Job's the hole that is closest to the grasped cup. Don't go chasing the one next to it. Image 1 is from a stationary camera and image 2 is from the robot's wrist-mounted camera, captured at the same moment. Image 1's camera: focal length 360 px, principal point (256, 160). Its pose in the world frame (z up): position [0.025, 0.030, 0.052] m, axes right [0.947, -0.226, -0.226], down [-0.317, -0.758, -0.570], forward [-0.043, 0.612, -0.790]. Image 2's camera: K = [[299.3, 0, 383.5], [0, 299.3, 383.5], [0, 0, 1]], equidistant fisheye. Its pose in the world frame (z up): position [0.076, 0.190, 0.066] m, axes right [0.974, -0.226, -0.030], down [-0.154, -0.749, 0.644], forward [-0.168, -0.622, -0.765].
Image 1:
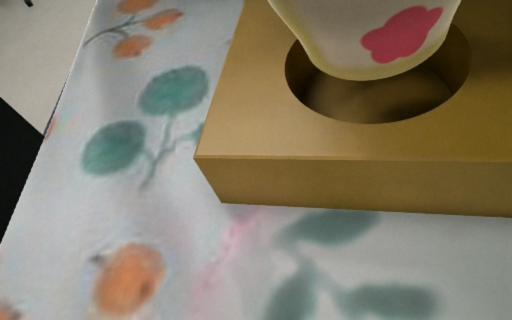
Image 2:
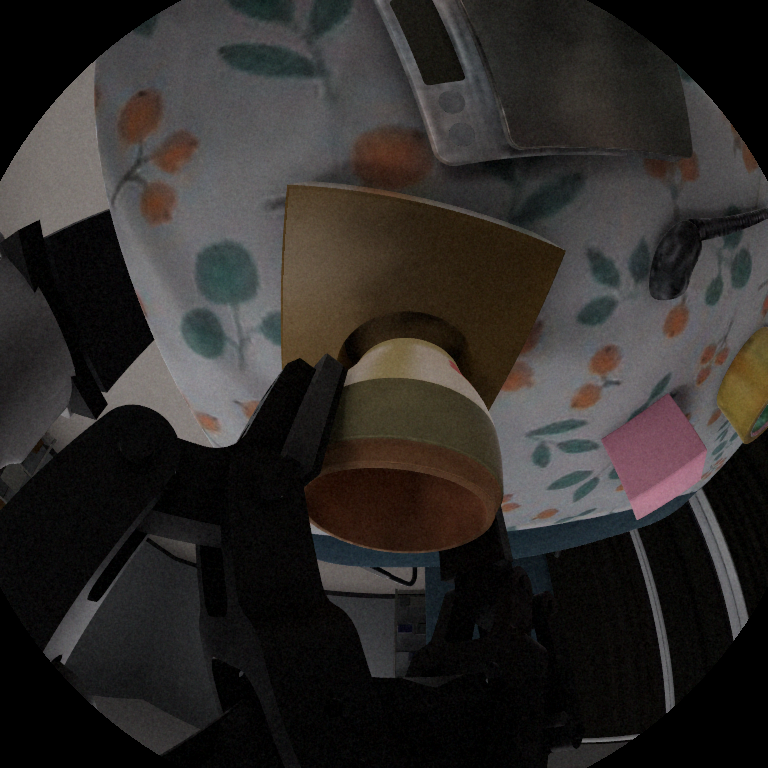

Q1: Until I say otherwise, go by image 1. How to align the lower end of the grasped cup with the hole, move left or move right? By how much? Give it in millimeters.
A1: 0.1 mm left

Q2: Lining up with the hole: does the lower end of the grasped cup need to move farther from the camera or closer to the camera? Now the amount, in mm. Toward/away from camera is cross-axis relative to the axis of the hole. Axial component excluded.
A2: 1.4 mm closer

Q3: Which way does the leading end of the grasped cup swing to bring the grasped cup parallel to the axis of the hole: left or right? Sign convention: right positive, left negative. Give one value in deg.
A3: -5.4

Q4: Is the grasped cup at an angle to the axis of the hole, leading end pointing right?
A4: yes
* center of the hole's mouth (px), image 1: (371, 56)
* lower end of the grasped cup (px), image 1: (372, 34)
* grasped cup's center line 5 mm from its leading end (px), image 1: (371, 20)
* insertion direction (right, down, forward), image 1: [0.23, 0.57, 0.79]
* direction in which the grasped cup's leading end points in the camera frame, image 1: [0.31, 0.57, 0.76]
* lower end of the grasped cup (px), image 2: (407, 383)
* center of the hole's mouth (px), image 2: (405, 374)
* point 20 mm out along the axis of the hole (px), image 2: (407, 409)
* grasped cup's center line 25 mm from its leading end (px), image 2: (402, 432)
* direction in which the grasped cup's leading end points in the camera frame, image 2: [0.12, -0.62, 0.77]
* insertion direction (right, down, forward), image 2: [0.03, -0.64, 0.76]
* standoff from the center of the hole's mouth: 7.0 mm
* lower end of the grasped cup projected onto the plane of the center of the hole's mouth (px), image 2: (407, 371)
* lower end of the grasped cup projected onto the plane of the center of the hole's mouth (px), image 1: (372, 53)
